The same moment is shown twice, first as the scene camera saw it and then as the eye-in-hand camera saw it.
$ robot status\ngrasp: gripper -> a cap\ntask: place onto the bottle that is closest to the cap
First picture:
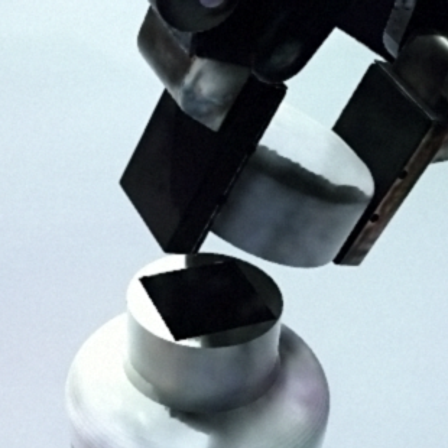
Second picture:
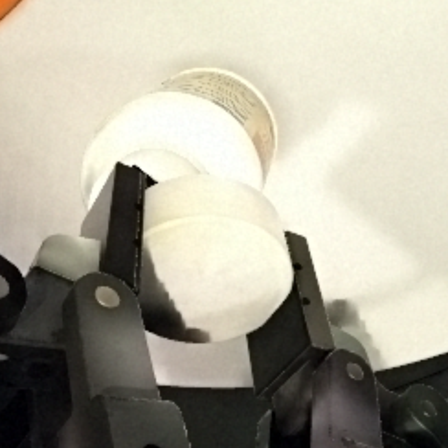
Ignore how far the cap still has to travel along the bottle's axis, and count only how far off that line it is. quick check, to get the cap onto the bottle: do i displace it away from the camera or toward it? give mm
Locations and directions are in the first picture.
toward the camera, 15.4 mm
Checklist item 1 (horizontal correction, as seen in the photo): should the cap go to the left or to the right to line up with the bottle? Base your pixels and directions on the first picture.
Left
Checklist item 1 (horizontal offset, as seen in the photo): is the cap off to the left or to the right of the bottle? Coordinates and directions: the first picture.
Right
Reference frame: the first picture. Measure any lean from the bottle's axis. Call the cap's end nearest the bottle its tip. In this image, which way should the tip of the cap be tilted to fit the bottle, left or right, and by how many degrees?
Right, 21 degrees
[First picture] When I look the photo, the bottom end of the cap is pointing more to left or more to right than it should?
left
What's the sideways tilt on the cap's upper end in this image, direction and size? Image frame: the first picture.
Right, 21°
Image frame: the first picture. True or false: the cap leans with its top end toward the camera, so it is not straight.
False
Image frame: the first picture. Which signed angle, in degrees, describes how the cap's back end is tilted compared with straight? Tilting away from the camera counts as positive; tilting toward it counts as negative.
+4°
